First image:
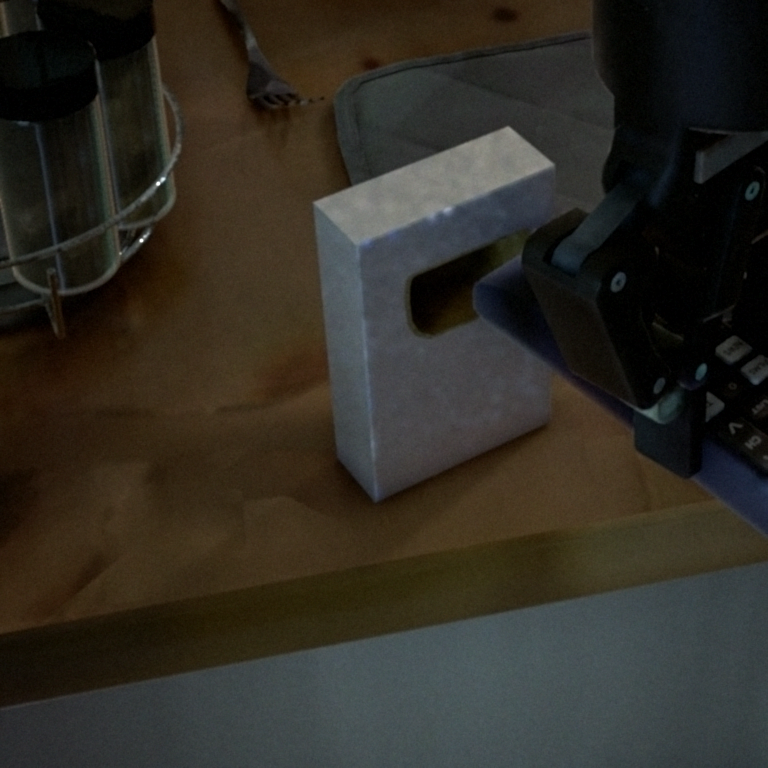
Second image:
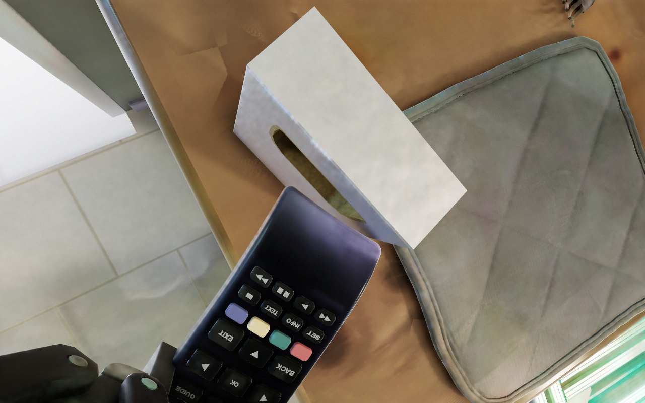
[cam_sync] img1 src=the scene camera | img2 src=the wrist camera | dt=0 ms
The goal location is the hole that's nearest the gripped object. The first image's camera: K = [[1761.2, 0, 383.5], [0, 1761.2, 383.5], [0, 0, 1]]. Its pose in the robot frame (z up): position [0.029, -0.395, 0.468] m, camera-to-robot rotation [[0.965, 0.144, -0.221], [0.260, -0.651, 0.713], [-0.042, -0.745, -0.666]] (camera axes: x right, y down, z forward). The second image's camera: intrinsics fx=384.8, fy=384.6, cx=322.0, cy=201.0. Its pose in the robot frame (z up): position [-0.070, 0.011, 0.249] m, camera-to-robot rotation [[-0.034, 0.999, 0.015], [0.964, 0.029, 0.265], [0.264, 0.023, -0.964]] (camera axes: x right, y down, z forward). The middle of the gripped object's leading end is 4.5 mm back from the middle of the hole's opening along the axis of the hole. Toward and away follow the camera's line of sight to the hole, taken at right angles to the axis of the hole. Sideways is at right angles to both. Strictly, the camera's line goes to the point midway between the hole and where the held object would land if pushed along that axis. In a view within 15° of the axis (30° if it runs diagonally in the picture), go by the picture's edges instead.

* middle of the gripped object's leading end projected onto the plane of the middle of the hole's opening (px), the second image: (343, 205)
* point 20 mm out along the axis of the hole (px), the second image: (275, 212)
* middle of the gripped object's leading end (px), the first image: (515, 265)
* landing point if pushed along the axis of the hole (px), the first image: (507, 259)
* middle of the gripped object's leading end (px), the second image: (335, 214)
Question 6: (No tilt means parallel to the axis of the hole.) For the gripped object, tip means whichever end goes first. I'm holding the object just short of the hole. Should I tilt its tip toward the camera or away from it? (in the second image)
Away from the camera.
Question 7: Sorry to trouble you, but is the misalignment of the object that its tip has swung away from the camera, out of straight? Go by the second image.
No
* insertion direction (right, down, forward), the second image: [0.70, -0.70, 0.17]
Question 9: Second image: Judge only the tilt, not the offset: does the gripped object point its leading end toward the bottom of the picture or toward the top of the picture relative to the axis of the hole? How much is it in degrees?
10° up
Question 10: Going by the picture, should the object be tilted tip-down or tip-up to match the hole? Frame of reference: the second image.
tip-down
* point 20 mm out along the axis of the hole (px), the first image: (501, 319)
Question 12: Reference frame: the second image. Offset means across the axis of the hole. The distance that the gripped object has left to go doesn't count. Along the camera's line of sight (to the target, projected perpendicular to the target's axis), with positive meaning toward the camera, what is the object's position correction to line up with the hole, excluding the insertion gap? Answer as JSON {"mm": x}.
{"mm": -1.9}
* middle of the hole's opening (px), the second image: (313, 176)
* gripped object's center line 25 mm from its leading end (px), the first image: (570, 307)
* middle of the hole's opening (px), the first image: (468, 287)
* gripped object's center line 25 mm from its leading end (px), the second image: (297, 268)
